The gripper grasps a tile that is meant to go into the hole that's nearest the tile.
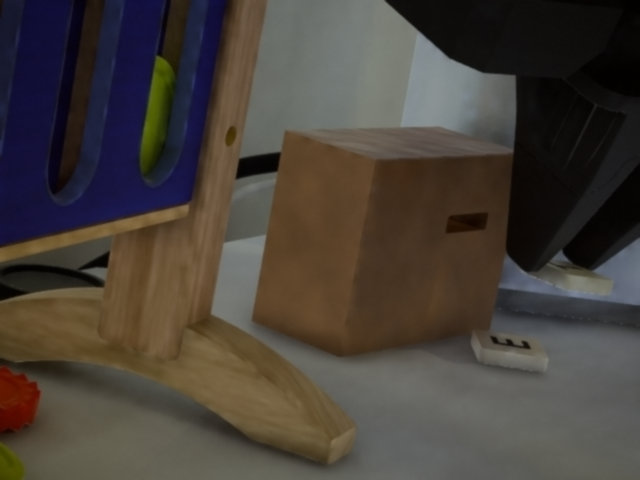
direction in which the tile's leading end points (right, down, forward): [-0.61, -0.27, 0.74]
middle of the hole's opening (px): (467, 222)
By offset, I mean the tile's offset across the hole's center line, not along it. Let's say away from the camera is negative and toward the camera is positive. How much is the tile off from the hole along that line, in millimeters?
-3.5 mm
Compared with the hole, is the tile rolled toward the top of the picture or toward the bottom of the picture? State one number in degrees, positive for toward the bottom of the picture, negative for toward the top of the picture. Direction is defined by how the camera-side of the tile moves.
-6
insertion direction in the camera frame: [-0.75, -0.28, 0.60]
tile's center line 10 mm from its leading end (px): (566, 275)
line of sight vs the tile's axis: 49°
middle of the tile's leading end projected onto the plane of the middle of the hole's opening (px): (468, 240)
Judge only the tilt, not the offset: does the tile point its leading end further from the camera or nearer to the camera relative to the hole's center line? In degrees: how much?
12° further
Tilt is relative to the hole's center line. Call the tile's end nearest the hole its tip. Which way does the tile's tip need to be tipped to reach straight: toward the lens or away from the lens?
Toward the lens, by 12°.
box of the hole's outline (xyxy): [445, 212, 488, 233]
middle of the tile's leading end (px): (540, 265)
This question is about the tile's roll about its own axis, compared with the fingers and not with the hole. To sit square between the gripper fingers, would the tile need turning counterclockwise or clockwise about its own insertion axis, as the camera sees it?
Counterclockwise
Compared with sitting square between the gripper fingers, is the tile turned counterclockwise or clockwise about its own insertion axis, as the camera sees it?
Clockwise
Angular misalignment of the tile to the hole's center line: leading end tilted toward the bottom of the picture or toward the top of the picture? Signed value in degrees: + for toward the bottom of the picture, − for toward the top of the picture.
-2
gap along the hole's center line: 24.8 mm
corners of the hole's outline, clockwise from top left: (448, 215), (488, 212), (485, 229), (445, 233)
